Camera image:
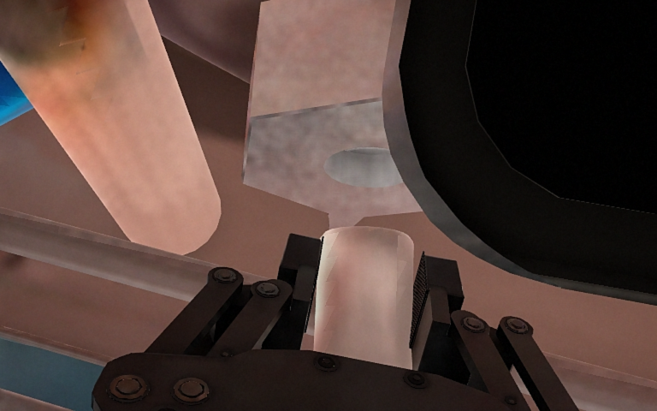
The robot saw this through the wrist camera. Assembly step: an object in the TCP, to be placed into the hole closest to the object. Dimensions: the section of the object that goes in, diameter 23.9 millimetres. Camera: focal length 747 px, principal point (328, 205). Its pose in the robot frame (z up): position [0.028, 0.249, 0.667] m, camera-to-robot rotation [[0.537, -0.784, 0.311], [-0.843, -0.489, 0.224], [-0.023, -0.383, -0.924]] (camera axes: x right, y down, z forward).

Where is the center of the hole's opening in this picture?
(370, 168)
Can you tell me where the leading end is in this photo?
(366, 236)
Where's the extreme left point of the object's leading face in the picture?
(319, 234)
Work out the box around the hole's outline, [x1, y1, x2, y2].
[323, 147, 417, 187]
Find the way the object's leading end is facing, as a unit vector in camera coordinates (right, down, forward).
[0.05, -0.96, 0.26]
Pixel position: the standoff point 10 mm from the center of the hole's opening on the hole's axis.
(369, 203)
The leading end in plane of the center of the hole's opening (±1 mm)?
no
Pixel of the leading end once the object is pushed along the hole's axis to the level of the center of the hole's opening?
(368, 168)
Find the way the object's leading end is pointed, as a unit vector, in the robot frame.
[0.86, 0.49, 0.12]
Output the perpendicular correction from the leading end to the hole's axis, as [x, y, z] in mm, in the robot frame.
[0.3, -0.6, 0.1]
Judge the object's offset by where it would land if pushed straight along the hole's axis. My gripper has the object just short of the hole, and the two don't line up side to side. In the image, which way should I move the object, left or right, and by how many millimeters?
Right, 1 mm
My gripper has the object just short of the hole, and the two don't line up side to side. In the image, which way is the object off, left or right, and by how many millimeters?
Left, 1 mm
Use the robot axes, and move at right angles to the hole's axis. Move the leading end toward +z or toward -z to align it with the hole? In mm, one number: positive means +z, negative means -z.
0
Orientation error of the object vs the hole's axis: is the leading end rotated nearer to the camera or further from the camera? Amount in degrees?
7° nearer
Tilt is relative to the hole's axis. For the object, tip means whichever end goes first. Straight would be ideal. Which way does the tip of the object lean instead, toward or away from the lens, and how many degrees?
Toward the lens, 7°
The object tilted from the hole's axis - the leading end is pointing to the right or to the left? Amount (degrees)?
1° right
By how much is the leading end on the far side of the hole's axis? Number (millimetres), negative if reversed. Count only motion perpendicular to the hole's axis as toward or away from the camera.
0
